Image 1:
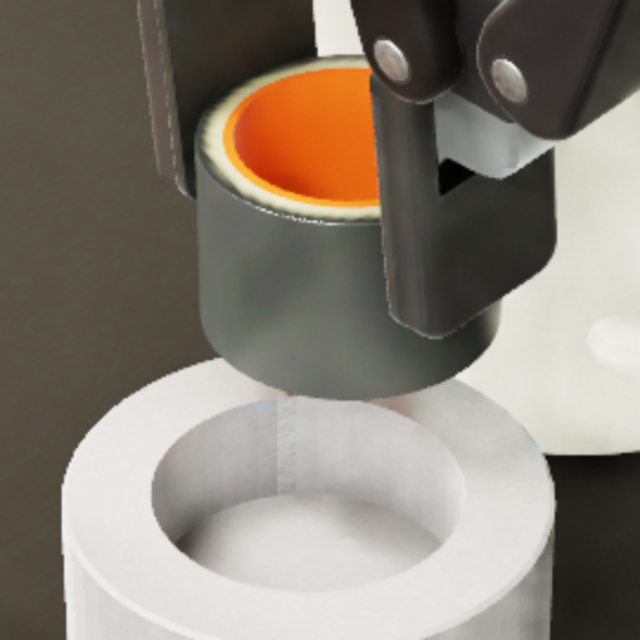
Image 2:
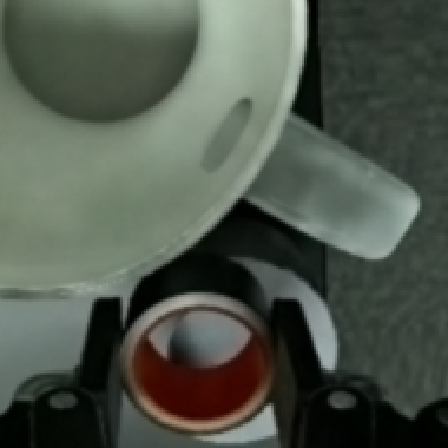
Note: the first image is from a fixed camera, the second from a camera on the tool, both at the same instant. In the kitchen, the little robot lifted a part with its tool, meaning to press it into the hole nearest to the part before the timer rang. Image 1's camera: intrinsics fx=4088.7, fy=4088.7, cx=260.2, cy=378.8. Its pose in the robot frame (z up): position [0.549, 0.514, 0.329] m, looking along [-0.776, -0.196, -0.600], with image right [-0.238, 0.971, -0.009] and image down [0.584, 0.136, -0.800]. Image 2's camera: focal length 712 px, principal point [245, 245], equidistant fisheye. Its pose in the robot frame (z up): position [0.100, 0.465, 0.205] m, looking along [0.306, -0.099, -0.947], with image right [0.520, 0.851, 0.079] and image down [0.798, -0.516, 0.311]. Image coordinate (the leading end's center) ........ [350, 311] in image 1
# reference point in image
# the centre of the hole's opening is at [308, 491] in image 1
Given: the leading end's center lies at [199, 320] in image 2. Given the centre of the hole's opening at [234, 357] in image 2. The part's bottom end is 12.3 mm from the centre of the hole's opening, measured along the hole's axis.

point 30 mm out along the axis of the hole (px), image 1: [307, 283]
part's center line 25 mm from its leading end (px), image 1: [350, 136]
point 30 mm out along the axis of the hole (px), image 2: [243, 414]
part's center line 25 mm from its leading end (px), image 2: [200, 367]
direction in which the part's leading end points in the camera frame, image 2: [-0.07, -0.31, 0.95]
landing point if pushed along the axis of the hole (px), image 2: [198, 301]
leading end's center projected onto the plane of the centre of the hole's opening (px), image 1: [350, 394]

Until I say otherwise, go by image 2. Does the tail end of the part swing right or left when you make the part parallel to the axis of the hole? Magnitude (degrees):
0°

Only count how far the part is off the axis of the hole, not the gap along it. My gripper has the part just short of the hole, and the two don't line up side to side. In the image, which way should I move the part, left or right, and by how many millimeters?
Right, 8.3 mm

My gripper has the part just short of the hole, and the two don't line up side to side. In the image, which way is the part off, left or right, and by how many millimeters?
Left, 8.3 mm

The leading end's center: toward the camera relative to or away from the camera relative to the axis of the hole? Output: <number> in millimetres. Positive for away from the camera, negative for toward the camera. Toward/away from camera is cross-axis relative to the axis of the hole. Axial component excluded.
-17.7

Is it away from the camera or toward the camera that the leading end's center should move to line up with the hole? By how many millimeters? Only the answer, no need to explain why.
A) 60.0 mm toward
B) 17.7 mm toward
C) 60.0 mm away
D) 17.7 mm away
D
